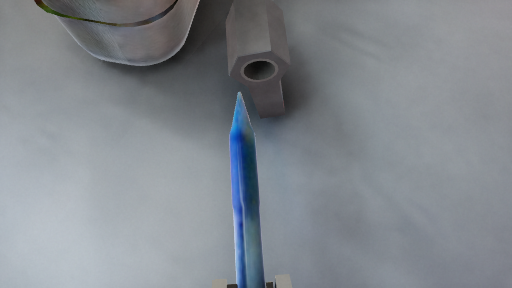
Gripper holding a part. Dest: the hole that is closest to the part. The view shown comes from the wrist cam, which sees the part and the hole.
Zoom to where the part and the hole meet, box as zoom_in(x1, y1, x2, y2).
zoom_in(150, 0, 320, 170)
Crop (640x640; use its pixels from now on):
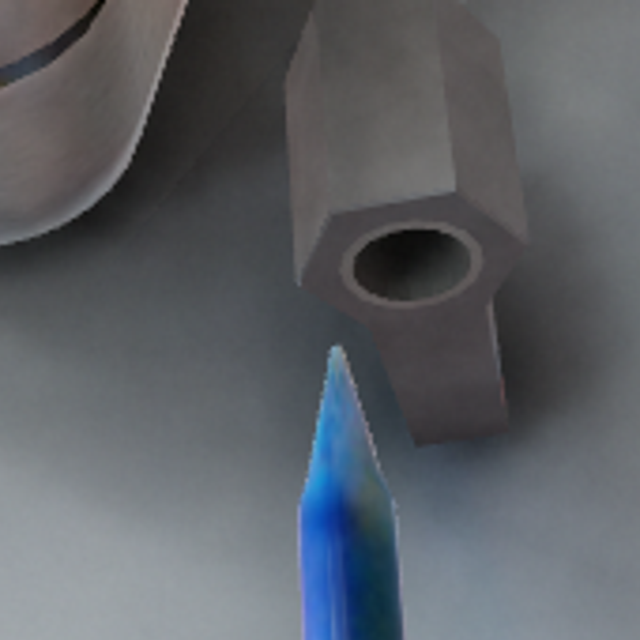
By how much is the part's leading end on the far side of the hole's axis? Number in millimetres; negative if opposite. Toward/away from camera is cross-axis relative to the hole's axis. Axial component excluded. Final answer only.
-11.8
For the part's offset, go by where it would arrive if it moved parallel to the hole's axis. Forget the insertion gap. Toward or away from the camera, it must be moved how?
Away from the camera
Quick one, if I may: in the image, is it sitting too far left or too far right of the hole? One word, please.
left
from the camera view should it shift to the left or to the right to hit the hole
to the right
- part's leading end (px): (337, 348)
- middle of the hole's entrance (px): (411, 266)
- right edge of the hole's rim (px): (471, 261)
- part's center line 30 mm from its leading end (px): (355, 622)
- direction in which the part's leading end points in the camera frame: [-0.08, -0.91, 0.41]
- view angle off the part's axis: 57 degrees
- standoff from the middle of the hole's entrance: 18.0 mm
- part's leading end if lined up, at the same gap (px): (425, 400)
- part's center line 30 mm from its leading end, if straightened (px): (356, 621)
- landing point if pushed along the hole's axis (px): (326, 207)
